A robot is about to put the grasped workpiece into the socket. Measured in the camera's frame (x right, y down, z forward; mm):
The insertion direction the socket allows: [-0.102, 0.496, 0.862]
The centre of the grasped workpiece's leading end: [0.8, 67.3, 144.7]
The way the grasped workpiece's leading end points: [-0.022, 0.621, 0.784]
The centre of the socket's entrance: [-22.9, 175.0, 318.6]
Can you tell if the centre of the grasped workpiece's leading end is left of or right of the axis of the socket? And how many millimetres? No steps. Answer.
Right, 2.8 mm
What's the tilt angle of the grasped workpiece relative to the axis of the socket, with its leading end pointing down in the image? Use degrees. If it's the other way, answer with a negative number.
9
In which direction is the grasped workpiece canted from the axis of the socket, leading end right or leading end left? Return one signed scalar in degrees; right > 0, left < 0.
5
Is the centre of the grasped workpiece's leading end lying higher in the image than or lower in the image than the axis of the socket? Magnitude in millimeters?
Higher, 6.7 mm
